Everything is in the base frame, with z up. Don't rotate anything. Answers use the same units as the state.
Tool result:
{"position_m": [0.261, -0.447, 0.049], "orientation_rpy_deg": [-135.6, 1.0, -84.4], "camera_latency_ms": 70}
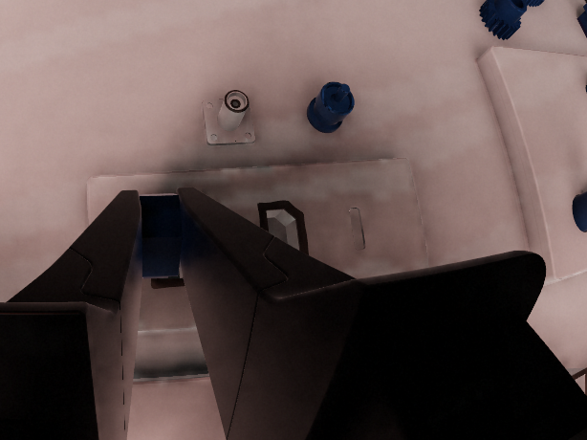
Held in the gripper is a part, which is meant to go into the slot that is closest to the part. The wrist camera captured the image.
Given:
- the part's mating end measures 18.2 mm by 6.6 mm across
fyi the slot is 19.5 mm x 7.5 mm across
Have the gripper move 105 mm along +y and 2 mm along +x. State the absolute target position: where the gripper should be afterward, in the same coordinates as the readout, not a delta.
[0.263, -0.342, 0.049]
